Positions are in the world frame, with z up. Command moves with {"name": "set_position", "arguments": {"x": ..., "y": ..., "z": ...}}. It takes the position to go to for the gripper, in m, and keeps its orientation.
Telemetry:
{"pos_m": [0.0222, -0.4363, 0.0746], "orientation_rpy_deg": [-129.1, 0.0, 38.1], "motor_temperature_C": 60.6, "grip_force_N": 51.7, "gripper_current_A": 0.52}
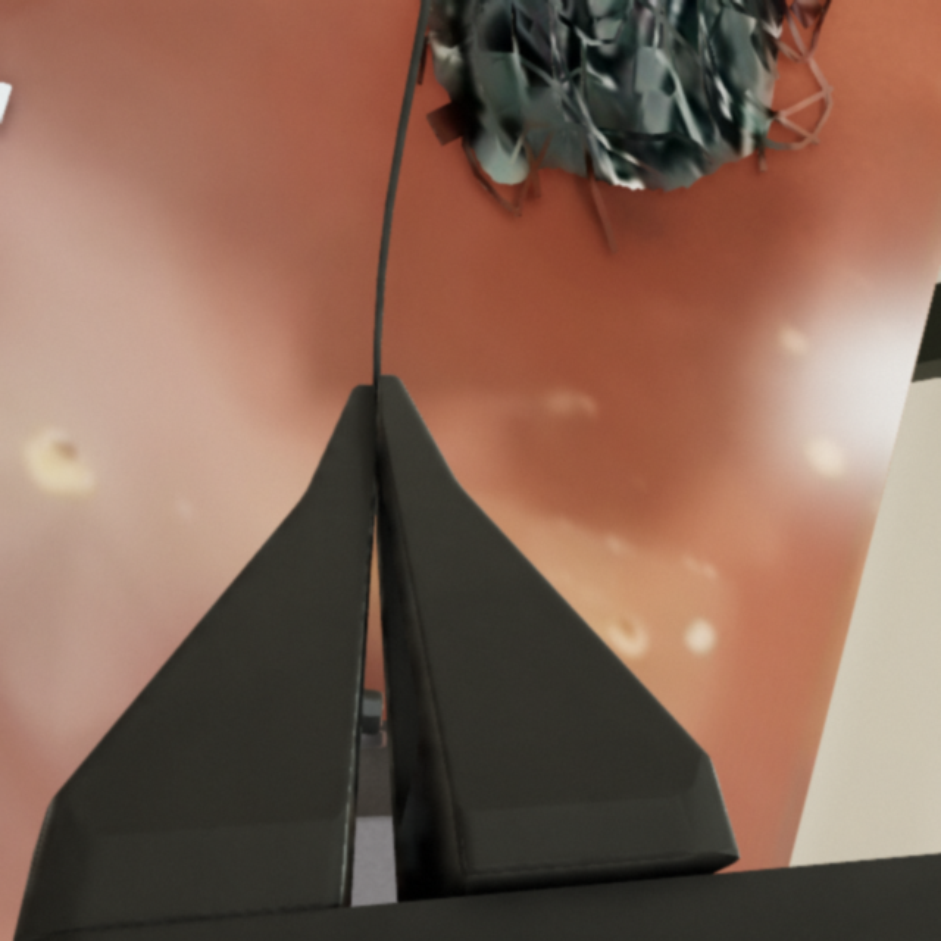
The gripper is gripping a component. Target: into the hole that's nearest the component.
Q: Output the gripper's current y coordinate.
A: -0.4363 m

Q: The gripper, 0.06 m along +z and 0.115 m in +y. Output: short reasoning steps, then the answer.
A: Now at [0.0222, -0.4363, 0.0746]
Move by [0.0000, 0.1150, 0.0600]
x: 0.0222 + 0.0000 = 0.0222
y: -0.4363 + 0.1150 = -0.3213
z: 0.0746 + 0.0600 = 0.1346
So: {"name": "set_position", "arguments": {"x": 0.0222, "y": -0.3213, "z": 0.1346}}
